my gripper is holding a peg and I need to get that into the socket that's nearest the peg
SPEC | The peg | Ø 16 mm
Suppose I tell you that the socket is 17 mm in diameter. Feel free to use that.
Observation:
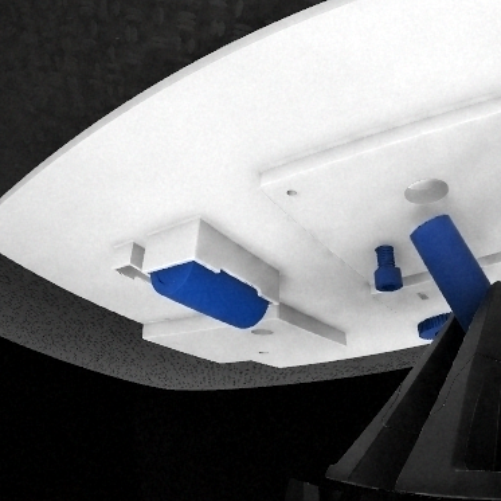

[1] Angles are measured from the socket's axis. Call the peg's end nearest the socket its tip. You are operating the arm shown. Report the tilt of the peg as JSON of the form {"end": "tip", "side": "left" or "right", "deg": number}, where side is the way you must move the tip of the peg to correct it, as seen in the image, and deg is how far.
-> {"end": "tip", "side": "right", "deg": 19}

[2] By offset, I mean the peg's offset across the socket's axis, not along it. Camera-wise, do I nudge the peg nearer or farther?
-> farther

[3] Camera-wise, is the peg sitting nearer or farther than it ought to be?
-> nearer

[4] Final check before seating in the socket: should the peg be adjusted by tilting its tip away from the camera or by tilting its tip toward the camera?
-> It should be adjusted by tilting its tip 14° away from the camera.

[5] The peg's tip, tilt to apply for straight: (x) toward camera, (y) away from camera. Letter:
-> y

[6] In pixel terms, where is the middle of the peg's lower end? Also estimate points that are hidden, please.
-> (429, 225)

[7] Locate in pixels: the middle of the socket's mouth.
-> (426, 192)

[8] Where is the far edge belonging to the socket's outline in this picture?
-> (428, 204)

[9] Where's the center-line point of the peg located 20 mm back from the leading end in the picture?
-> (458, 275)

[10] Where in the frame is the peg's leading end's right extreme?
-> (448, 214)

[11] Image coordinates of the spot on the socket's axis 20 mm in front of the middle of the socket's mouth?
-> (435, 238)

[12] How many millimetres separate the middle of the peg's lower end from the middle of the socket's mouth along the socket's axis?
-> 17.7 mm

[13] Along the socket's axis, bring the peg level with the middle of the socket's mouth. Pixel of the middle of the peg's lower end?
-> (421, 184)

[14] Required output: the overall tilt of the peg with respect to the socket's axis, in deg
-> 24
